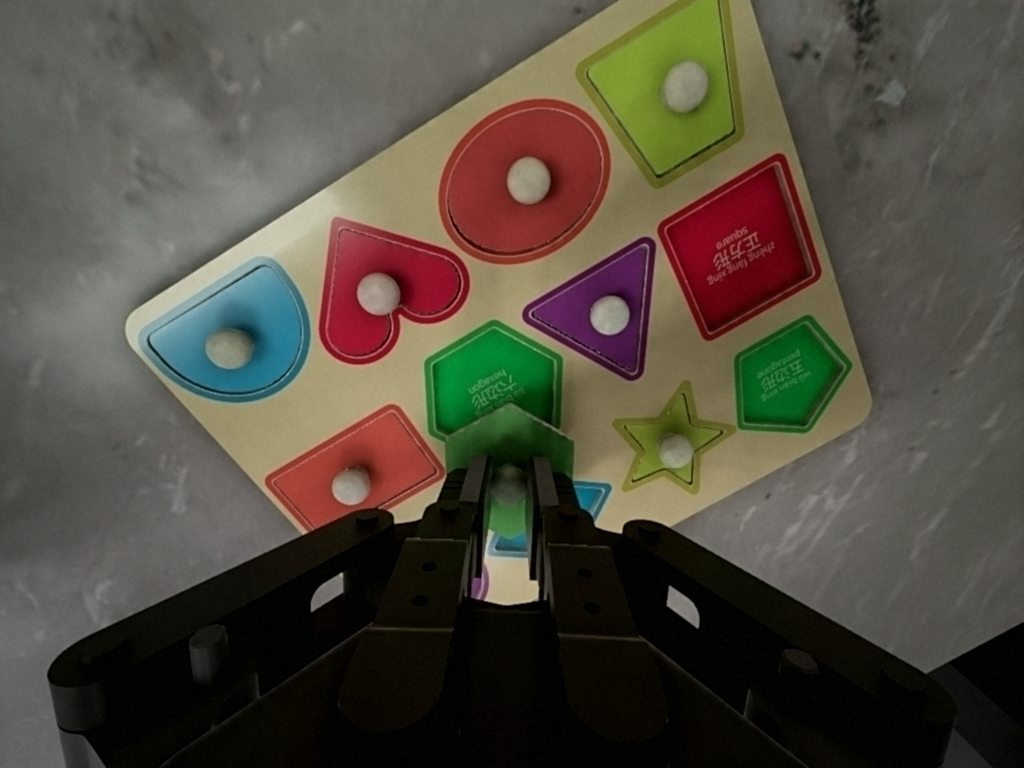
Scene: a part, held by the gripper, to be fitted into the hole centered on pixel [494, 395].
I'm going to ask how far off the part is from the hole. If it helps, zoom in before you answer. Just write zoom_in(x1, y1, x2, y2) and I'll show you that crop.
zoom_in(280, 210, 670, 600)
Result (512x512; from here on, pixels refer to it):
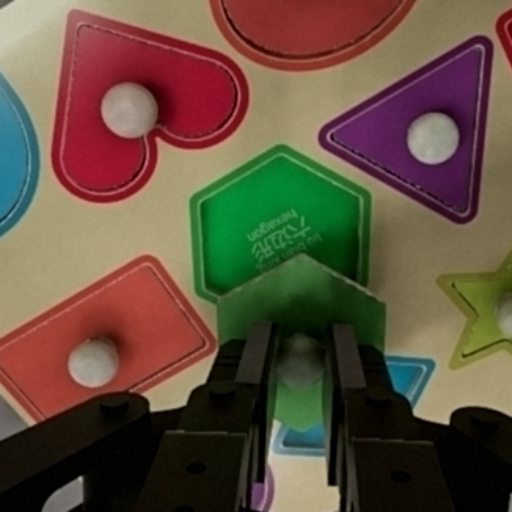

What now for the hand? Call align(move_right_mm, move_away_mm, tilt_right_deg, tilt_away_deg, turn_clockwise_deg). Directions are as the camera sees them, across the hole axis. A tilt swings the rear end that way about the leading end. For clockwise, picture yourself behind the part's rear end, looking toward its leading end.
align(0.1, -21.9, 6, 5, 0)

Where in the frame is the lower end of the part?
(301, 343)

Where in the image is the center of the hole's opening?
(282, 244)

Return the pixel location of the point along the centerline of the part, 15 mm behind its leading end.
(300, 370)

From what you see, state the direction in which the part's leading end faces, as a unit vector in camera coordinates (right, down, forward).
[0.01, -0.26, 0.97]

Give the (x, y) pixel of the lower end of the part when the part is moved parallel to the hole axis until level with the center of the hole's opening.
(295, 312)
